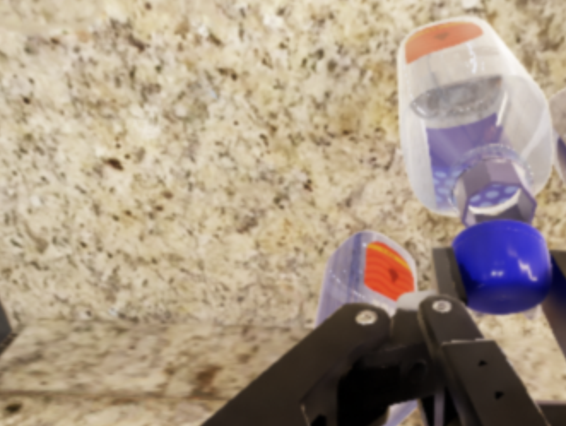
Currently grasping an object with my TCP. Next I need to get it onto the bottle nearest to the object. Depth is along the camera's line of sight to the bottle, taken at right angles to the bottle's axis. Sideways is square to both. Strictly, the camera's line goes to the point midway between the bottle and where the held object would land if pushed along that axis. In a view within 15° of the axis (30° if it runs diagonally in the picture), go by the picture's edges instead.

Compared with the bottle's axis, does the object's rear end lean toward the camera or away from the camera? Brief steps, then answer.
Leading end at x=496, y=243
20 mm back along its center line: x=502, y=298
If it were straight, that would be at x=508, y=282
The difference has a component of 18.3 px away from the camera
At about 2.49 px/mm, that's 18.3 / 2.49 = 7.3 mm
Its rear end leans asin(7.3 / 20) = 21° that way, so its leading end points toward the camera
So: away
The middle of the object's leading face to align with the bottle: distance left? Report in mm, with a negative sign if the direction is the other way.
-3.8
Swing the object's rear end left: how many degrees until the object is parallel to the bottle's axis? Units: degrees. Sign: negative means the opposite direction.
-10
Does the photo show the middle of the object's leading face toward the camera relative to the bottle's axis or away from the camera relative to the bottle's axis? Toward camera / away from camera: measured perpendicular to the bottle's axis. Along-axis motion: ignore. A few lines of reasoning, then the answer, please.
Leading end at x=496, y=243, bottle at x=499, y=213
Gap along the axis ≈ 10.2 mm
Pushed straight on, it lands at x=491, y=226
Its miss has a component of 10.2 px away from the camera
Scale that way ≈ 2.36 px/mm
Offset = 10.2 / 2.36 = 4.3 mm
So: away
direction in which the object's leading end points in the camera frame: [0.03, -0.81, 0.59]
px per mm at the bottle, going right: 2.9
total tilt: 24°
